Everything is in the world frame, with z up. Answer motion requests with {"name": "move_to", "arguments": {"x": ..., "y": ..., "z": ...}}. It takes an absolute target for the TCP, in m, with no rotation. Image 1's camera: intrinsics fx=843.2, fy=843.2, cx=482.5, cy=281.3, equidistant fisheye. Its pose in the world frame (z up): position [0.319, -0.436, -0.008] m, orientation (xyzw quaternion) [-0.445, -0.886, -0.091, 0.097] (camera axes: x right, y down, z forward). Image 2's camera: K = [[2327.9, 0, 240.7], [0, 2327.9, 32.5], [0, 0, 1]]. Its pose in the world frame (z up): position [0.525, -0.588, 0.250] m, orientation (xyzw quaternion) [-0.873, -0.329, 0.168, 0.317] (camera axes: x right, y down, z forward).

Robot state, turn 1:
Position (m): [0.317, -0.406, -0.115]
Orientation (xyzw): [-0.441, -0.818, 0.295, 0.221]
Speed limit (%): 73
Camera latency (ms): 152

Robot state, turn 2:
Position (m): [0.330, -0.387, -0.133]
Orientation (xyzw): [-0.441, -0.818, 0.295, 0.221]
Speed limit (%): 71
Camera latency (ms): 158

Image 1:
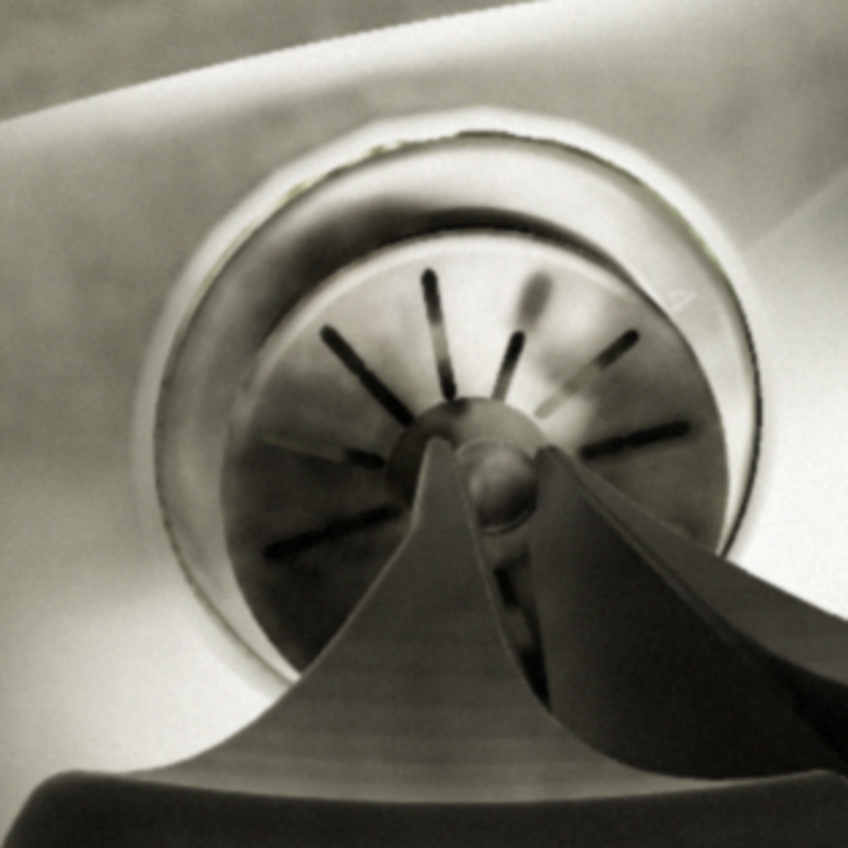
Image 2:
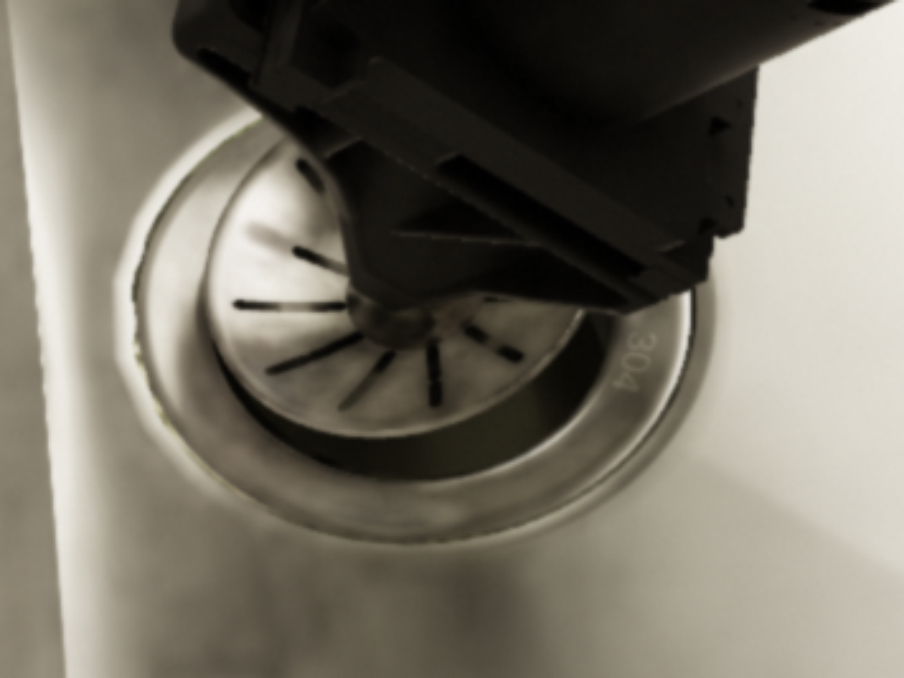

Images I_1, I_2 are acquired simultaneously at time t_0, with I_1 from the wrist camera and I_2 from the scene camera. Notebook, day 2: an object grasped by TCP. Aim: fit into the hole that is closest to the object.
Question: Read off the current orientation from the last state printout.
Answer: [-0.441, -0.818, 0.295, 0.221]
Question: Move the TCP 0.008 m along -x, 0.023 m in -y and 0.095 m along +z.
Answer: {"name": "move_to", "arguments": {"x": 0.322, "y": -0.410, "z": -0.038}}
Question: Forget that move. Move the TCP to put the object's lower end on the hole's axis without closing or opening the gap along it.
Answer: {"name": "move_to", "arguments": {"x": 0.326, "y": -0.385, "z": -0.133}}
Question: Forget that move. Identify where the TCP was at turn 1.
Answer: [0.317, -0.406, -0.115]
